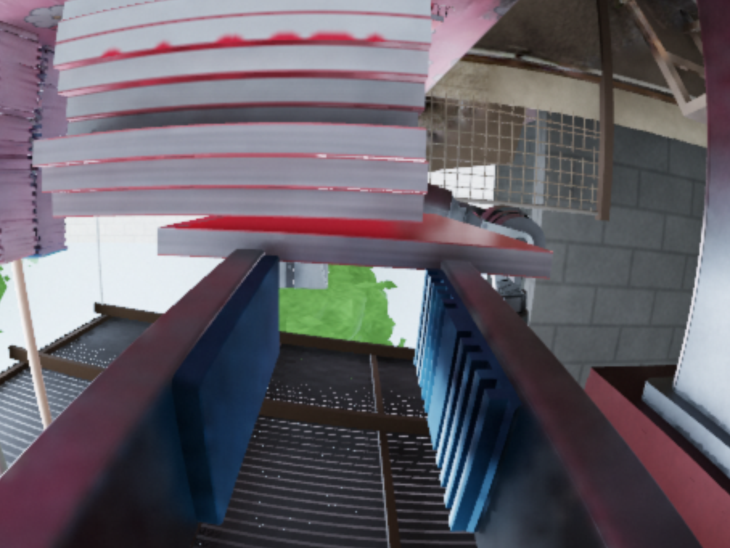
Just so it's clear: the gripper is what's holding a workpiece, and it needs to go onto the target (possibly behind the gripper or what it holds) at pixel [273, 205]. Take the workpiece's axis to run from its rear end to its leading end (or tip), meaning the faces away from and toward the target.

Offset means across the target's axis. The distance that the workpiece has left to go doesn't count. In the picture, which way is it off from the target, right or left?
right
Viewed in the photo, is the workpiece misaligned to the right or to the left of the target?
Right
